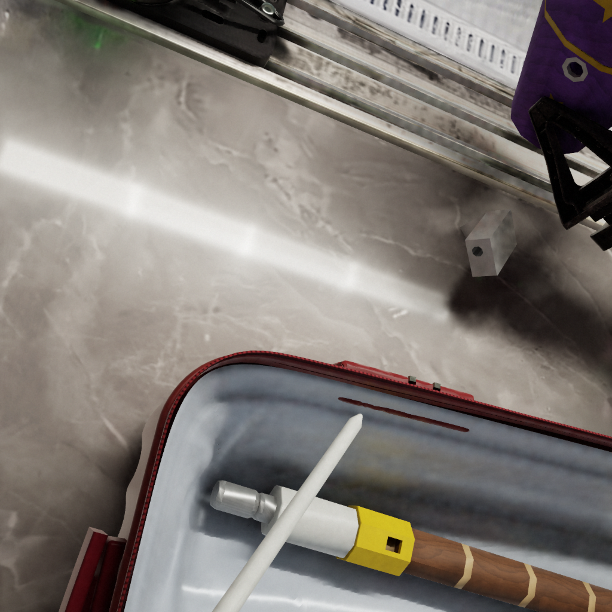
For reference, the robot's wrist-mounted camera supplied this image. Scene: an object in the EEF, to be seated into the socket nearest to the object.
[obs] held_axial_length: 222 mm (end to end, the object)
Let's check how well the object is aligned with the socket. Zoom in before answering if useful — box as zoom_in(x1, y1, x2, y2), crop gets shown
zoom_in(250, 220, 590, 560)
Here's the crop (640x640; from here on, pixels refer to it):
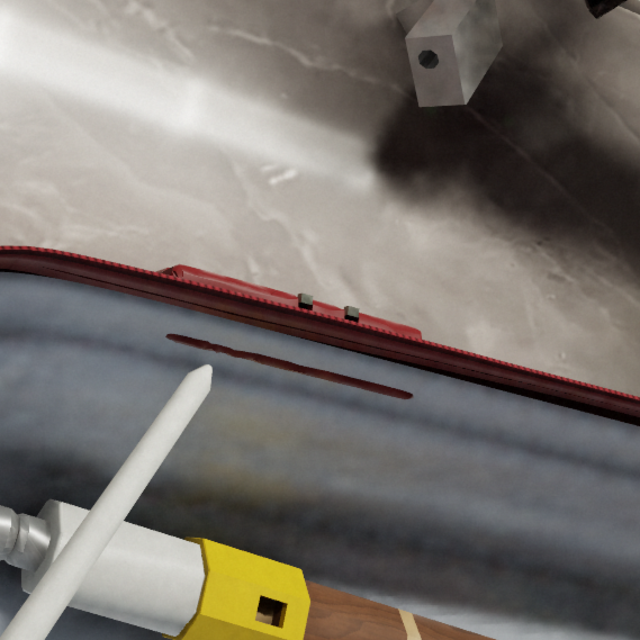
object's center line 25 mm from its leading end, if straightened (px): (158, 437)
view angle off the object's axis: 35 degrees

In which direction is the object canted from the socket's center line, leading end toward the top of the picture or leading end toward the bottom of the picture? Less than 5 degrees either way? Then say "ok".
down
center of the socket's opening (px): (428, 59)
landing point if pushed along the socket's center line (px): (439, 46)

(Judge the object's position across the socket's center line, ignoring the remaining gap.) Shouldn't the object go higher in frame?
No

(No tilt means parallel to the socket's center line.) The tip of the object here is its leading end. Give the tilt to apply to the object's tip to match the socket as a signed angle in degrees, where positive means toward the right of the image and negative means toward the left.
+5°

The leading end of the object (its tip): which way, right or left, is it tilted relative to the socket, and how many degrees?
Left, 5°
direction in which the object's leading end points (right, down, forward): [0.40, -0.34, 0.85]
